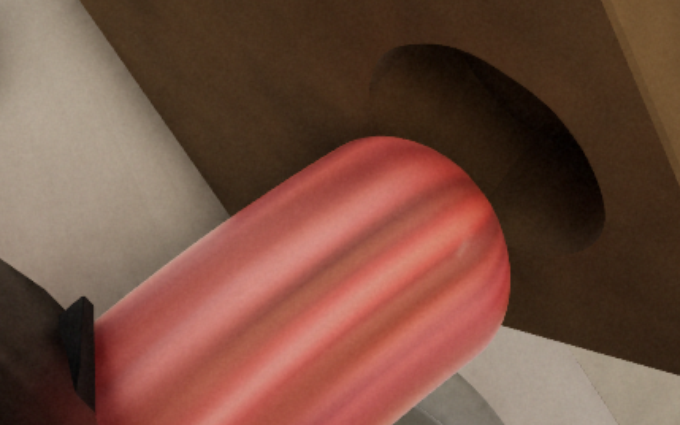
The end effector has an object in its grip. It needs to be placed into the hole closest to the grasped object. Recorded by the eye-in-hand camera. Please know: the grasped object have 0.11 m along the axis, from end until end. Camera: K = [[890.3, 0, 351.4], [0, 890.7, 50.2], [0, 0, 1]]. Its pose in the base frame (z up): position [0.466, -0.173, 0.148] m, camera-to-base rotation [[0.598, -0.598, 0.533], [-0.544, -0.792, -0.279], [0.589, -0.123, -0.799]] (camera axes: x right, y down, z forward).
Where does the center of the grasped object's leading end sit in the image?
[459, 176]

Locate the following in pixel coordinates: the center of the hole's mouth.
[479, 153]

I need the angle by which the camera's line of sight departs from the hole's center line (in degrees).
57°

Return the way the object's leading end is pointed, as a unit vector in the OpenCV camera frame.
[0.69, -0.65, 0.33]

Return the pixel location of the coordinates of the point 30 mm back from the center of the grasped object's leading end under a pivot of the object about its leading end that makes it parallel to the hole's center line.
[288, 392]

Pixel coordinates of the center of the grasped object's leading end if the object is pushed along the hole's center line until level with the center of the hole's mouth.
[473, 158]

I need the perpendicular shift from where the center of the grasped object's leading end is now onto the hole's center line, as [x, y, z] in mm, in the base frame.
[0.0, 0.7, 1.5]

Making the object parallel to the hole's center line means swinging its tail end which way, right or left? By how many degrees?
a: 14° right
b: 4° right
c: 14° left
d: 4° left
b

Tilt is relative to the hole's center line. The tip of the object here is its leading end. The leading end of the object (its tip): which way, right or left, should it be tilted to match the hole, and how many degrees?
Left, 4°

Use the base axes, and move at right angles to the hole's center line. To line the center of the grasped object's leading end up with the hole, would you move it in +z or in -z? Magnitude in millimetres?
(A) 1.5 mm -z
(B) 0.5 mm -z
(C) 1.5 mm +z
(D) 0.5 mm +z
C

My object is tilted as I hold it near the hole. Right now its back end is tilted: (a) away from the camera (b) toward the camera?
a

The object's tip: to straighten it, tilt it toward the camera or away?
Away, by 12°.

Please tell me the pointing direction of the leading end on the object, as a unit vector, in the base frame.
[0.97, 0.04, 0.22]

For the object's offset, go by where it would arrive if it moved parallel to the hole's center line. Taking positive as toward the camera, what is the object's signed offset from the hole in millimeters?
-1.6 mm
